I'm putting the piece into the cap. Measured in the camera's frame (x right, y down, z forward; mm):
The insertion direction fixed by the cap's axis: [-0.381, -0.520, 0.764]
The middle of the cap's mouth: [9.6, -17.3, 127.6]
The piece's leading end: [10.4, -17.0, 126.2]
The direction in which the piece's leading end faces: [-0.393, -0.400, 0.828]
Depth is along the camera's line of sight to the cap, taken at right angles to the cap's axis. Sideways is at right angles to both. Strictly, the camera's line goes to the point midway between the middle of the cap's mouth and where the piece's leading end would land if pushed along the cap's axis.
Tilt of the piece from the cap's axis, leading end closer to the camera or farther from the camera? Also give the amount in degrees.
5° farther
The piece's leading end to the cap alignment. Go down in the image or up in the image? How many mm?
0.5 mm down
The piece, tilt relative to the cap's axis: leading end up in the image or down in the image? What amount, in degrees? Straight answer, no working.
6° down
